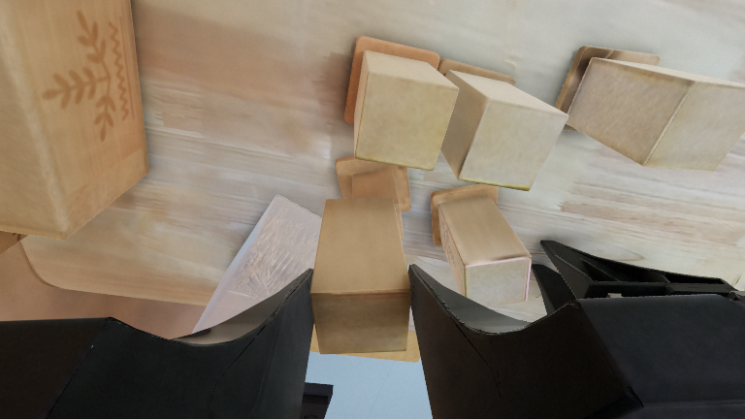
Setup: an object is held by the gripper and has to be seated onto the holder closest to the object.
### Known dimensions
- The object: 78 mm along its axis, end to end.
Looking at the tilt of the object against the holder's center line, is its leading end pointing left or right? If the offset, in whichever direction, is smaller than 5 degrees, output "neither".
neither
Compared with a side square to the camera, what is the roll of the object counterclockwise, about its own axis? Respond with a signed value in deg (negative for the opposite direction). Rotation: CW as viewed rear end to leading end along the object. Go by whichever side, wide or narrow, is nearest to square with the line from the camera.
+1
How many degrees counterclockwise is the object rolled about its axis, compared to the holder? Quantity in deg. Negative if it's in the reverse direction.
-8
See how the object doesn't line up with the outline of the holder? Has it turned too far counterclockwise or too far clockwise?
clockwise
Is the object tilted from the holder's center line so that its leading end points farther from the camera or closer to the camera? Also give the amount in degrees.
farther, 1 degree
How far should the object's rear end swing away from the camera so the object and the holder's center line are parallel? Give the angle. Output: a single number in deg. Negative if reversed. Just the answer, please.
+1
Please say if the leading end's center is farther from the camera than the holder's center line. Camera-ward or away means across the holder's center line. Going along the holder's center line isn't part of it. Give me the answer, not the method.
no
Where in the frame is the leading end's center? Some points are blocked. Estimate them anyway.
[360, 226]
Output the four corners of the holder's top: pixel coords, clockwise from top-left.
[351, 209], [400, 202], [404, 240], [359, 246]
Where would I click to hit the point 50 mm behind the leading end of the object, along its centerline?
[361, 280]
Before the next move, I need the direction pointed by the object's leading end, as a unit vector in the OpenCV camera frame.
[-0.05, -0.52, 0.85]
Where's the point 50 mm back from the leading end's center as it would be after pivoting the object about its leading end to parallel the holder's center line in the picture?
[361, 282]
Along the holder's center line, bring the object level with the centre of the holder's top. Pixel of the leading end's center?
[360, 223]
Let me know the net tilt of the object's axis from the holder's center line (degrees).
1 degree
